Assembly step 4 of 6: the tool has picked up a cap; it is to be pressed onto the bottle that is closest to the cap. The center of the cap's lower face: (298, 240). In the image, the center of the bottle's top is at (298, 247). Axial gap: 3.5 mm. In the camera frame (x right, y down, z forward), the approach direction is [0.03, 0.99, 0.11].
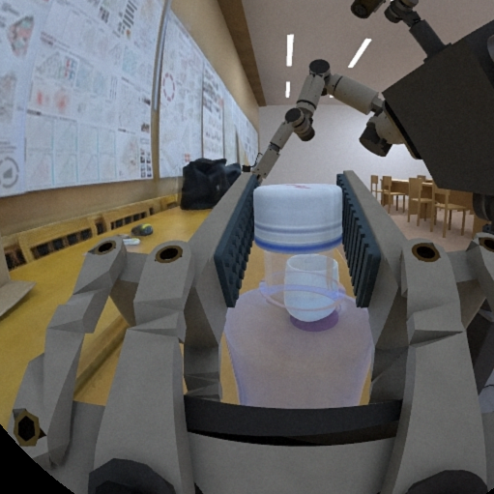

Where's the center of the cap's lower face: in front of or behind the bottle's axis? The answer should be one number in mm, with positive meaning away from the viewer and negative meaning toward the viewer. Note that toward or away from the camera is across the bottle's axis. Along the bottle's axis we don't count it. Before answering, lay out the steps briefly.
Leading end at (298, 240), bottle at (298, 247)
Gap along the axis ≈ 3.5 mm
Pushed straight on, it lands at (298, 248)
Its miss has a component of 1.2 px toward the viewer
Scale that way ≈ 0.77 px/mm
Offset = 1.2 / 0.77 = 1.6 mm
Answer: -1.6
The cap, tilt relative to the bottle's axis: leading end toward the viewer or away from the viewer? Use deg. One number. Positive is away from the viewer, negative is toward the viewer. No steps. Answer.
0
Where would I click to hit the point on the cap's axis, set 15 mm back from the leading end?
(298, 201)
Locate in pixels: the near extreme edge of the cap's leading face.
(298, 255)
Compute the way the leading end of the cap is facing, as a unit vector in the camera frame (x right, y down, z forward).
[0.03, 0.99, 0.12]
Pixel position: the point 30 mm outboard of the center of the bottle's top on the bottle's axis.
(296, 170)
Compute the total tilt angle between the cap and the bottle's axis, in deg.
0
